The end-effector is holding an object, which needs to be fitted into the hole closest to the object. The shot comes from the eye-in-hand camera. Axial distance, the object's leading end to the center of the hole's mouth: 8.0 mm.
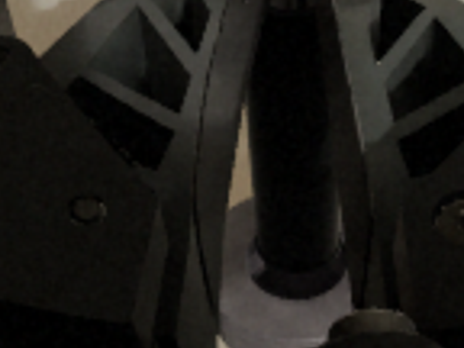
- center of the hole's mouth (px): (296,258)
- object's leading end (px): (298,242)
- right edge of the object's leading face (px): (341,240)
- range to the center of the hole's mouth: 18.7 cm
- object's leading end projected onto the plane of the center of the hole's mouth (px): (299,256)
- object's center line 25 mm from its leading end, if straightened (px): (295,189)

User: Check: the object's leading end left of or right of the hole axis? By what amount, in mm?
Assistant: 1 mm right

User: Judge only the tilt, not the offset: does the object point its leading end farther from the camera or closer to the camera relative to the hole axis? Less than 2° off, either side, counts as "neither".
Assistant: closer

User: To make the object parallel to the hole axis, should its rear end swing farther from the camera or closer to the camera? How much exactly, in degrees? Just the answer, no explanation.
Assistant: 5° closer
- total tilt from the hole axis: 5°
